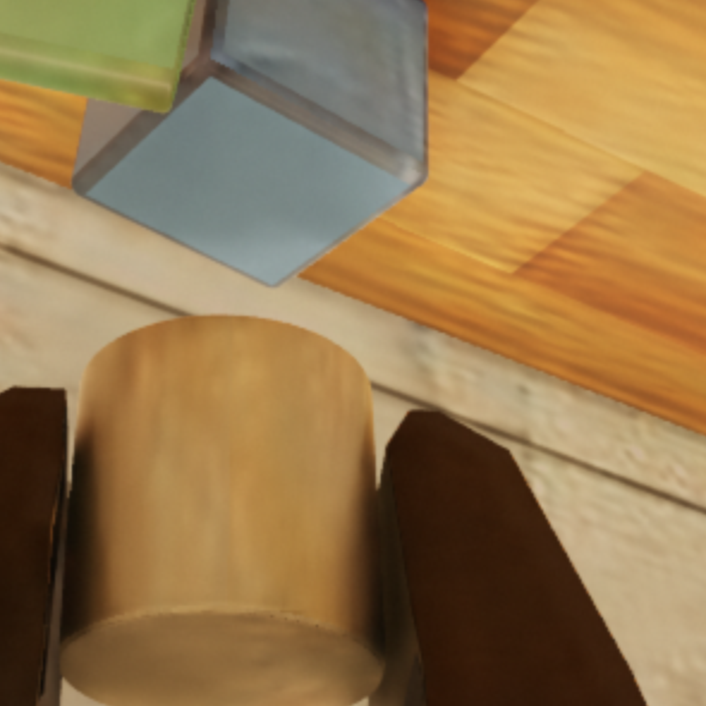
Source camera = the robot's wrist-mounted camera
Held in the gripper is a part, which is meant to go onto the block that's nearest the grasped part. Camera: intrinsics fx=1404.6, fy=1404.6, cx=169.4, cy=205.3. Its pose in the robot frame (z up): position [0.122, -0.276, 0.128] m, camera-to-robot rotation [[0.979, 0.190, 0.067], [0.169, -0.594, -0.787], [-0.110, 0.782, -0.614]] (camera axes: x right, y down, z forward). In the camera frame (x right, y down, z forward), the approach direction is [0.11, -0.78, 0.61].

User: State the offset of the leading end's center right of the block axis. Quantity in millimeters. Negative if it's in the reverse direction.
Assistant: 0.1
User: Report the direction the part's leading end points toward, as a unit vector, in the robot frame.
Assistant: [-0.07, -0.01, -1.00]
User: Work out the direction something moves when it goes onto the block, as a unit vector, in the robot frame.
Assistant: [0.00, 0.00, -1.00]
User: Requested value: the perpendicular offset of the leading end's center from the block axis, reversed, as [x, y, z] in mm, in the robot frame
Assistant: [-0.2, 0.6, 0.0]
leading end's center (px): (224, 391)
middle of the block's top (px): (244, 189)
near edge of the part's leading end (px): (233, 311)
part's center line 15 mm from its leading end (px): (222, 529)
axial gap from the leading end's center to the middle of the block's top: 25.8 mm
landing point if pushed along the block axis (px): (244, 192)
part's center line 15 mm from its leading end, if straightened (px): (211, 528)
